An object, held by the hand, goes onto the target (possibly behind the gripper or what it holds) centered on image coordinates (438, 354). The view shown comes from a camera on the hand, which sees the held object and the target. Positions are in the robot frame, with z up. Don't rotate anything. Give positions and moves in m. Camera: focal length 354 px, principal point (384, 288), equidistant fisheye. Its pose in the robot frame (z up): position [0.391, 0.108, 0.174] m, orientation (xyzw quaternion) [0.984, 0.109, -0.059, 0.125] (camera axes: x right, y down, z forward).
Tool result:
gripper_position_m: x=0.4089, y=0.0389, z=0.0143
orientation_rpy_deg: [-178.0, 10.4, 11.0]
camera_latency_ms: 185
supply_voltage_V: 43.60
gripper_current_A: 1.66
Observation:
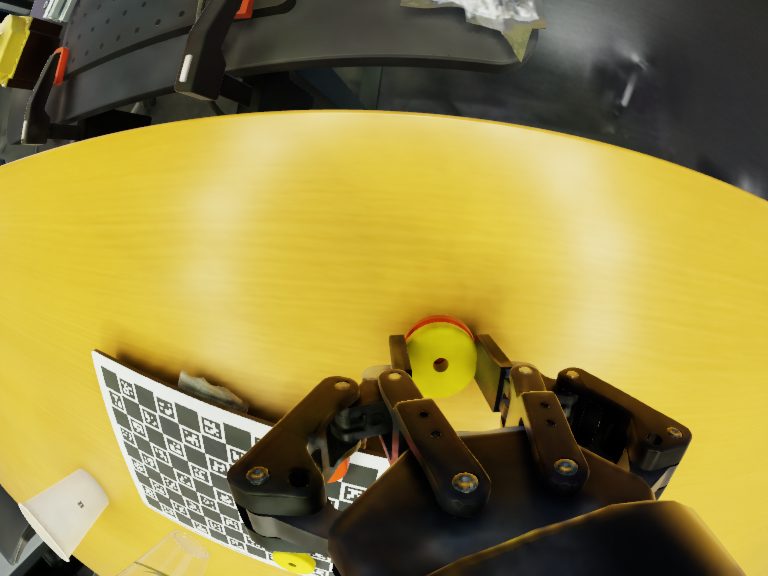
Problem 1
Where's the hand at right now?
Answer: x=0.4089, y=0.0389, z=0.0143
